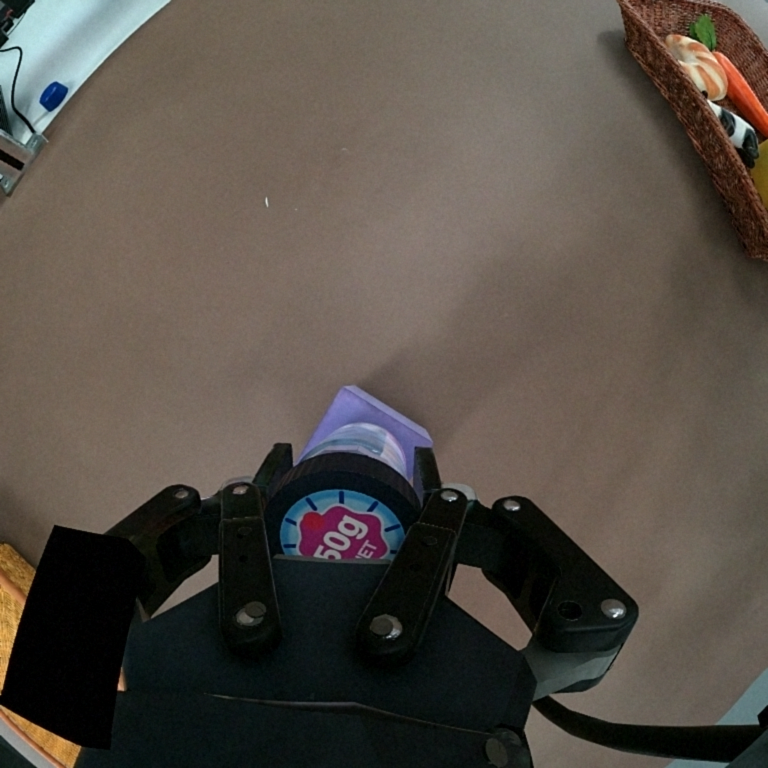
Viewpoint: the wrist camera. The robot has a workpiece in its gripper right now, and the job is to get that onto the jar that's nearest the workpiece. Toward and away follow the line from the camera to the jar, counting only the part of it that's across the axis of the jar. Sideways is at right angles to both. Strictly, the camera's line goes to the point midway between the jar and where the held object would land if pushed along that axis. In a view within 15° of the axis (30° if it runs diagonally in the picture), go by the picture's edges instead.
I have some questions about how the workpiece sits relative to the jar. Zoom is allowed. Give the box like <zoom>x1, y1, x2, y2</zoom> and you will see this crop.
<zoom>210, 360, 490, 640</zoom>
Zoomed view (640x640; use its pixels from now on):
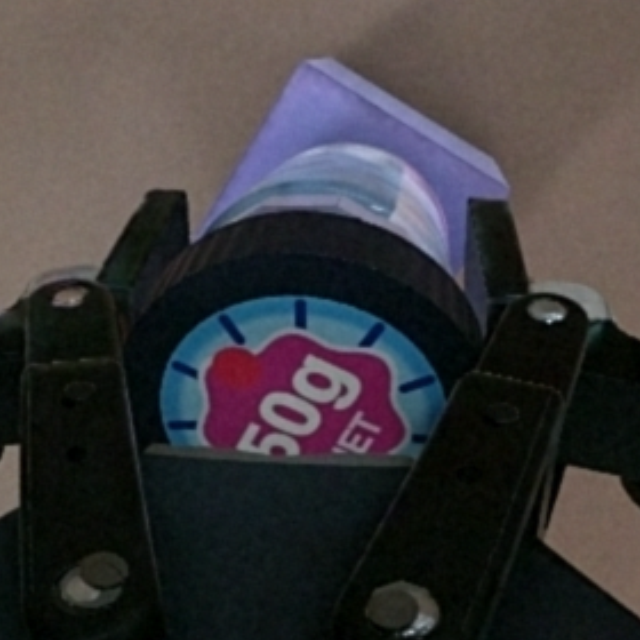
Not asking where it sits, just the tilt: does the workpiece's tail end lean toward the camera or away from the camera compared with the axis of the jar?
away
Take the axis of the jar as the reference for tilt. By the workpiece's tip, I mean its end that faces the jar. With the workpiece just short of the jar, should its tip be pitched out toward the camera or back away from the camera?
Back away from the camera
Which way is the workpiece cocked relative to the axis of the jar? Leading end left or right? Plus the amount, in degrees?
left, 6°
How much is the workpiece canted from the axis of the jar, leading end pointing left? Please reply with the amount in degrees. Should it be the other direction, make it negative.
6
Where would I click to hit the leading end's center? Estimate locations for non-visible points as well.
x=310, y=367
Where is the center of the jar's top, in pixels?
x=305, y=340
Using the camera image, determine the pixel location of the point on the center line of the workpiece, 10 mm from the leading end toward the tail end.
x=303, y=406
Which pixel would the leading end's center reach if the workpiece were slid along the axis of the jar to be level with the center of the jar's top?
x=319, y=344
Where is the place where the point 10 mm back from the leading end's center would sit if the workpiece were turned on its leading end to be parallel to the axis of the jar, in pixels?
x=301, y=392
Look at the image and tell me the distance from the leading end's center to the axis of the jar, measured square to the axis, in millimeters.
2 mm
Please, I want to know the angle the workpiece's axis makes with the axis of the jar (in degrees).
13°
